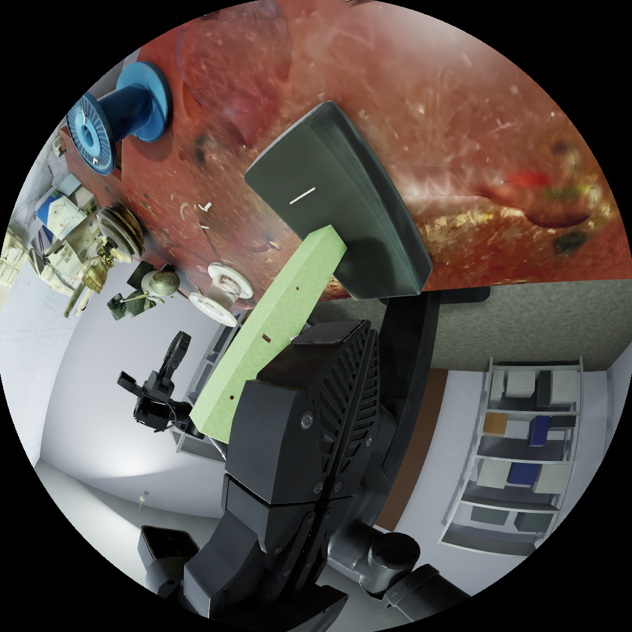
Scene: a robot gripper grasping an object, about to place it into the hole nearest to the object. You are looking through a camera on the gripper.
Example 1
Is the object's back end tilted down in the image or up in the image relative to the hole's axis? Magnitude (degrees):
Hard to tell from this view: somewhere between 44.0° up and 11.0° down. A closer look or another angle would help.

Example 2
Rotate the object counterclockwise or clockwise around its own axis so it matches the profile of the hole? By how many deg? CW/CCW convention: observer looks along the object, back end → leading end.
Hard to tell from this view: somewhere between 23.0° clockwise and 11.0° counterclockwise. I'd look again from closer, or from another side.

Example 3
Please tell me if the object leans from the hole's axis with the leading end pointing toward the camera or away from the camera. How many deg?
Hard to tell from this view: probably between 31.0° toward and 24.0° away. I'd look again from closer, or from another side.
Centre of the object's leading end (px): [292, 341]
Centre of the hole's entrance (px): [266, 338]
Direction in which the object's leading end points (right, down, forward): [-0.82, 0.22, 0.53]
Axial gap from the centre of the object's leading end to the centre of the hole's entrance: 27.4 mm
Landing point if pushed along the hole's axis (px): [267, 338]
